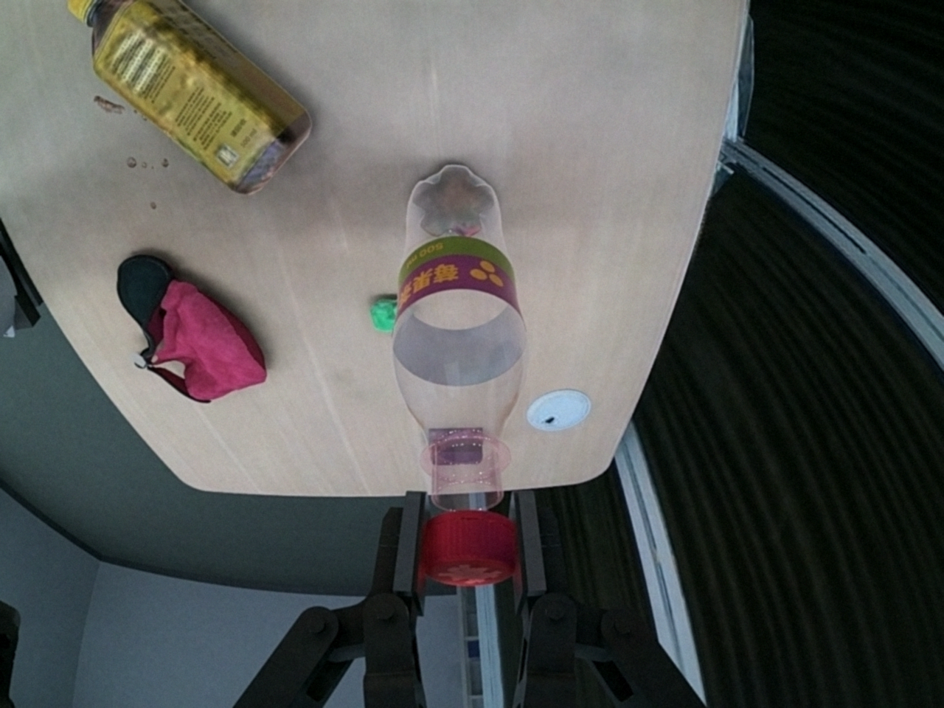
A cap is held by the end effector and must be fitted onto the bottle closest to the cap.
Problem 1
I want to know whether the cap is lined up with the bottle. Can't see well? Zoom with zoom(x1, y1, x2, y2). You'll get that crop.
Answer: zoom(400, 460, 560, 620)
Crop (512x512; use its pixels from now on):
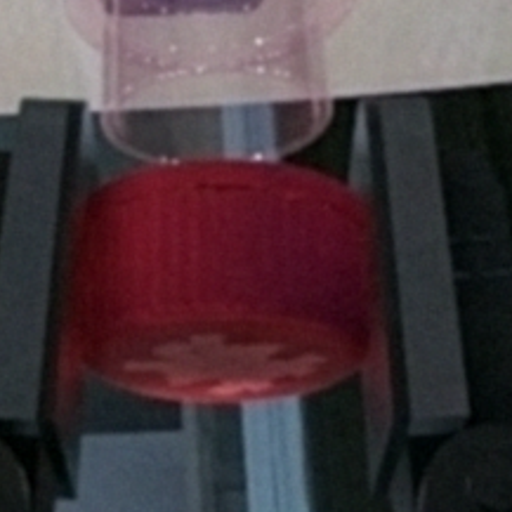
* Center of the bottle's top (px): (216, 122)
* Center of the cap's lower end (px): (224, 219)
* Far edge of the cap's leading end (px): (227, 271)
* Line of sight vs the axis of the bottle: 64°
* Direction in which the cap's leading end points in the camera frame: [0.00, -0.68, 0.73]
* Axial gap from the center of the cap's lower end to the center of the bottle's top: 11.4 mm
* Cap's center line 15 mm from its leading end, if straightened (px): (233, 355)
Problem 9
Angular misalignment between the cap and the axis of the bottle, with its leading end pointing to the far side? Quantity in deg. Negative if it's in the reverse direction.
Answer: 2
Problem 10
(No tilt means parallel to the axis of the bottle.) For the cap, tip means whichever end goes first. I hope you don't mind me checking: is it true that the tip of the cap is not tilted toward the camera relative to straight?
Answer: Yes
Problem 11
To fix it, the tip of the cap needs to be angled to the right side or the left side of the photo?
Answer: It needs to be angled to the left side.
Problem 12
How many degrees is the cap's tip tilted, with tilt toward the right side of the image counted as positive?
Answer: 3°
